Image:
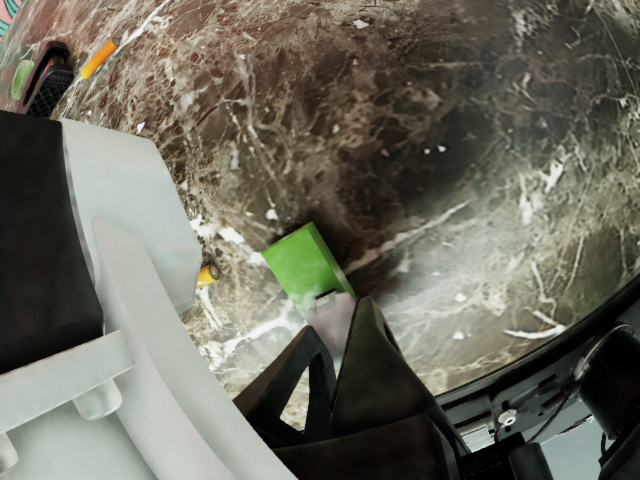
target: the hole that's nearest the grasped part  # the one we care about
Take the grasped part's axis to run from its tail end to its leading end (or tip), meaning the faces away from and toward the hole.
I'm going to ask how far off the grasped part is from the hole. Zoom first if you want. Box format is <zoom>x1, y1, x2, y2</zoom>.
<zoom>290, 230, 390, 330</zoom>
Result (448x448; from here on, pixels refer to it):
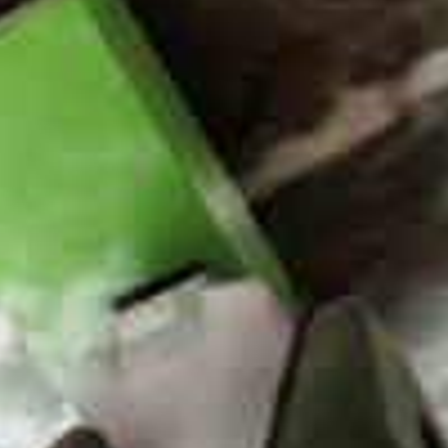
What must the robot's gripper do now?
Move the grasped part 3.0 mm to the far side. Then push it straight in.
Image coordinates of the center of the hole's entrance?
(166, 296)
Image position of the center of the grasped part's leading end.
(168, 296)
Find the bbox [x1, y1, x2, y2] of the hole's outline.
[113, 259, 219, 332]
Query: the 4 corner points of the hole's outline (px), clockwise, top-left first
(113, 301), (200, 259), (219, 291), (133, 332)
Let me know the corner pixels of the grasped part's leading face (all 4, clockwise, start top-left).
(121, 309), (205, 268), (215, 284), (131, 323)
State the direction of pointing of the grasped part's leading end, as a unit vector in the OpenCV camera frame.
[0.16, -0.23, 0.96]
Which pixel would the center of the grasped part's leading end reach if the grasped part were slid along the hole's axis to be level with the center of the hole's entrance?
(175, 273)
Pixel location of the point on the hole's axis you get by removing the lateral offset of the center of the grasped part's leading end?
(158, 320)
